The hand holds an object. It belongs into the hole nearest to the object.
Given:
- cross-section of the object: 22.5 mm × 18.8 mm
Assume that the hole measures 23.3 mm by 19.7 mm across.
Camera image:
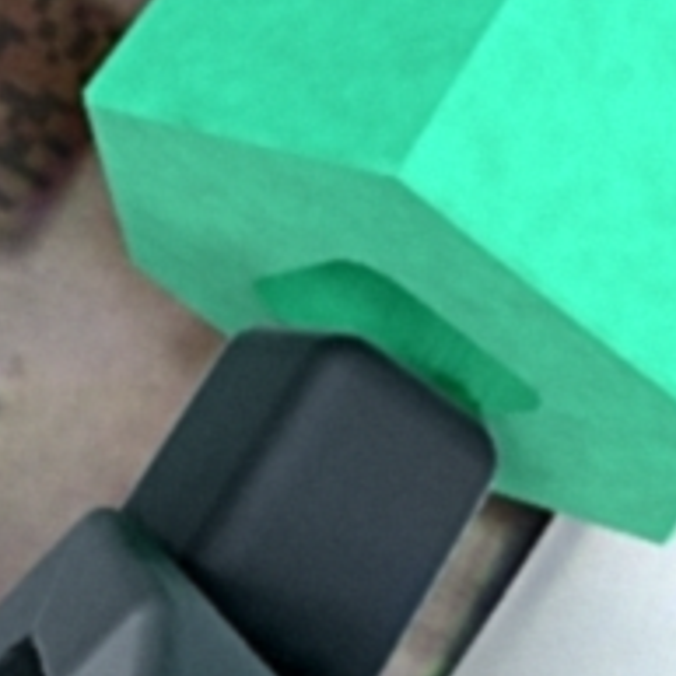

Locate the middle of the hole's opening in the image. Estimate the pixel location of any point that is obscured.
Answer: (390, 344)
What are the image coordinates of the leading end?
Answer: (378, 373)
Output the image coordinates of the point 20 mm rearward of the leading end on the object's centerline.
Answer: (248, 586)
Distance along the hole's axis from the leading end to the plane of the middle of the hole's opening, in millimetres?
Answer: 1 mm
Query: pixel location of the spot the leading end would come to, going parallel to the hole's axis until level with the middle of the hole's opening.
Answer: (386, 360)
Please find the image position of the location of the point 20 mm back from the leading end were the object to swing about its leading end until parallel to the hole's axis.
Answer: (248, 583)
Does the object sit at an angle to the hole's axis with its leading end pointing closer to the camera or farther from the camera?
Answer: Closer
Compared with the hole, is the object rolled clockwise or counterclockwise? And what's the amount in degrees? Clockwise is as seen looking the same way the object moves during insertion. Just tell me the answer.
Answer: Clockwise, 4°
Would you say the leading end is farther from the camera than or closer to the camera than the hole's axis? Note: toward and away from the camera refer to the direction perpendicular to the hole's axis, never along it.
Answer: Farther
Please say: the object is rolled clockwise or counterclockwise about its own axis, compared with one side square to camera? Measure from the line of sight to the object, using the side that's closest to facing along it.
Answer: Clockwise
